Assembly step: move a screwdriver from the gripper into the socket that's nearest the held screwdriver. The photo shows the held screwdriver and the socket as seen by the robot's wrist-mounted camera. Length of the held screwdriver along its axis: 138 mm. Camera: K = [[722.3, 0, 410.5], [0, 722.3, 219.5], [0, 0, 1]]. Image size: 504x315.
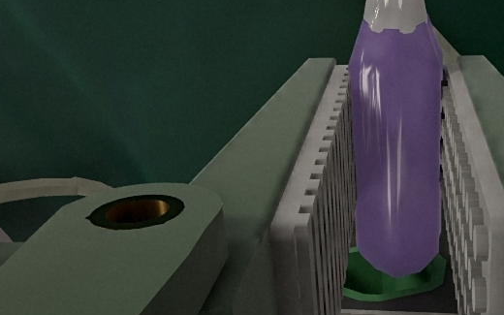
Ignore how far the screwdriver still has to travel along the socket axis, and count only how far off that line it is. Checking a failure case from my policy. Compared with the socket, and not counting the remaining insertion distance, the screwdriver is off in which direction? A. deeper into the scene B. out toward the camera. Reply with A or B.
B
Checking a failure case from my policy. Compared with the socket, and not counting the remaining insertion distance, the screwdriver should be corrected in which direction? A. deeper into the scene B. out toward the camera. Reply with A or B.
A
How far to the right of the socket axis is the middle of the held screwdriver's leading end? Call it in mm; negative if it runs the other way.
3.7
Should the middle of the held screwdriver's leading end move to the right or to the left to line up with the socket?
left
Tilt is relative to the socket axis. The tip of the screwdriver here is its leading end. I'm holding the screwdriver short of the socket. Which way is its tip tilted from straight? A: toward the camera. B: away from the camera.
B
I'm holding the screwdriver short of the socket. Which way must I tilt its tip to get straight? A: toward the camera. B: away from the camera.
A
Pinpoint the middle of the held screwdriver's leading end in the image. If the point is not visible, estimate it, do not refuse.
(399, 259)
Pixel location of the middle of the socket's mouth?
(380, 269)
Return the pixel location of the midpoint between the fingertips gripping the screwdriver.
(397, 130)
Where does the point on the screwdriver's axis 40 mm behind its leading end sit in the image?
(396, 65)
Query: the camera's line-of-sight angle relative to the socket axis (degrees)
65 degrees
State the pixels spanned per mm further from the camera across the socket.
2.2
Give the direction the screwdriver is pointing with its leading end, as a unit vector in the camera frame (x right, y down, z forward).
[0.00, 0.79, 0.61]
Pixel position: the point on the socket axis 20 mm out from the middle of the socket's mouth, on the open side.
(377, 169)
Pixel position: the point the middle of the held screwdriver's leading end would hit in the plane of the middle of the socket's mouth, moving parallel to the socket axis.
(399, 270)
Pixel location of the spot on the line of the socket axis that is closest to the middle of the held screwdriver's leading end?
(380, 257)
